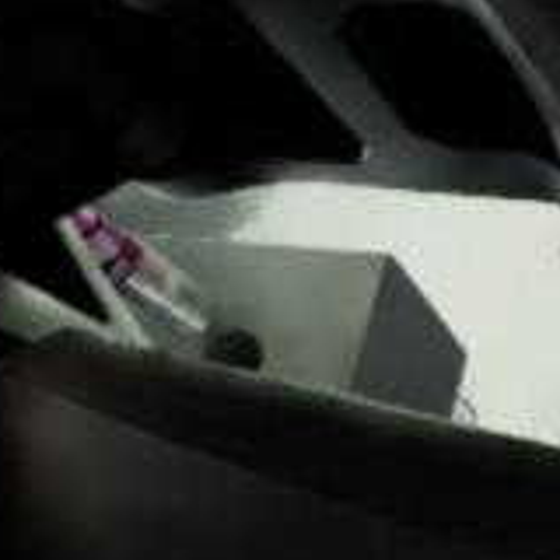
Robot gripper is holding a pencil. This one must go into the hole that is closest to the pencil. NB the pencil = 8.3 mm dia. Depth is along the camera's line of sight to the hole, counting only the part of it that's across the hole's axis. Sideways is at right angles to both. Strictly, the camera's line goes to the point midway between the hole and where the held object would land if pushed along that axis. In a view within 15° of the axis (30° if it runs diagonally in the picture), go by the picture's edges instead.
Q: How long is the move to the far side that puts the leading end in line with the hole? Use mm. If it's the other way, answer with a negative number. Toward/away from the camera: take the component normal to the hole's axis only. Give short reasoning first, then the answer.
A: Leading end at (198, 315), hole at (229, 363)
Gap along the axis ≈ 3.3 mm
Pushed straight in, it lands at (208, 323)
Its miss has a component of 40.6 px to the far side
Scale that way ≈ 4.8 px/mm
Offset = 40.6 / 4.8 = 8.5 mm
=> -8.5
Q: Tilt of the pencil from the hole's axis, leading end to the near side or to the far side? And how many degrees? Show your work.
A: If it were straight, the pencil would be seen about 41° from end-on
It's seen about 48° from end-on
Its rear end leans 48 - 41 = 7° to the far side, so its leading end points to the near side
=> Near side, 7°
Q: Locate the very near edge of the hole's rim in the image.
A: (253, 381)
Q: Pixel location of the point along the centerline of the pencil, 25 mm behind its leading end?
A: (93, 242)
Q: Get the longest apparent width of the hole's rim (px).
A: 74 px
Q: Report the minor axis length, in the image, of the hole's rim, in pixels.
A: 59 px
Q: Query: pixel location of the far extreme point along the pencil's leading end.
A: (184, 305)
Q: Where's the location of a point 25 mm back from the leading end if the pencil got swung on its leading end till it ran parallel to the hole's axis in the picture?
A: (107, 245)
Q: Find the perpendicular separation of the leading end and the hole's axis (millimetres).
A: 9.0 mm
